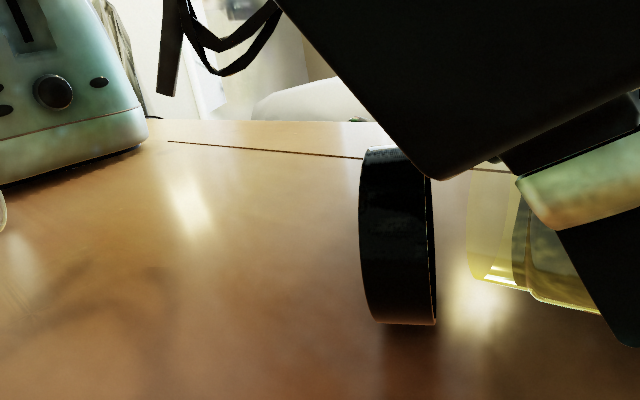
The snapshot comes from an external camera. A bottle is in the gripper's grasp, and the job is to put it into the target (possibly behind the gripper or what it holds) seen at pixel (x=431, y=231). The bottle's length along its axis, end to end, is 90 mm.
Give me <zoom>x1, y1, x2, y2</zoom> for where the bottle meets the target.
<zoom>240, 10, 630, 400</zoom>
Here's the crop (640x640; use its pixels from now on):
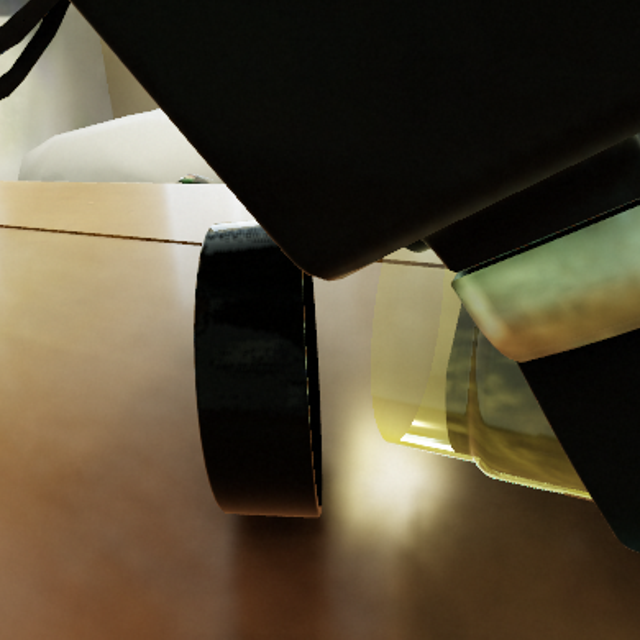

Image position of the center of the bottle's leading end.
(412,314)

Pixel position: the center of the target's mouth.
(313,363)

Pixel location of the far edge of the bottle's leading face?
(439,322)

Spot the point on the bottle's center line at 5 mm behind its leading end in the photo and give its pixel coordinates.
(447,318)

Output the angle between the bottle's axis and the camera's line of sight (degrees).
77°

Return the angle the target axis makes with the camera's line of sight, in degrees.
88°

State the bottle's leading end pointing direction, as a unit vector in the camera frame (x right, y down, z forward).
[-0.80, -0.11, 0.58]

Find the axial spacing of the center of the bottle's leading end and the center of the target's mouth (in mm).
14.7 mm

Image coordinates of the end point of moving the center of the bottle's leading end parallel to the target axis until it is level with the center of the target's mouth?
(313,319)

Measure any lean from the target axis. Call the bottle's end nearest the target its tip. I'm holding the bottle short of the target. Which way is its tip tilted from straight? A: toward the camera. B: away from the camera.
B

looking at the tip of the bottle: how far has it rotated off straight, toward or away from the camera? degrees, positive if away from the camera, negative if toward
+19°

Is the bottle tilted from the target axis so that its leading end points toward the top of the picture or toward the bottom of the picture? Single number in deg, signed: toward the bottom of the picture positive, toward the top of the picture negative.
-10

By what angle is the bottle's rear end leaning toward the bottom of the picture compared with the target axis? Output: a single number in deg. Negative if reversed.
10

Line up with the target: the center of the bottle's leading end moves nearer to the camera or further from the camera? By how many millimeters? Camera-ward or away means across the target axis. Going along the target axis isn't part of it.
Can't tell exactly from this view: probably between 19.0 mm nearer and 1.0 mm further. A closer look or another angle would help.
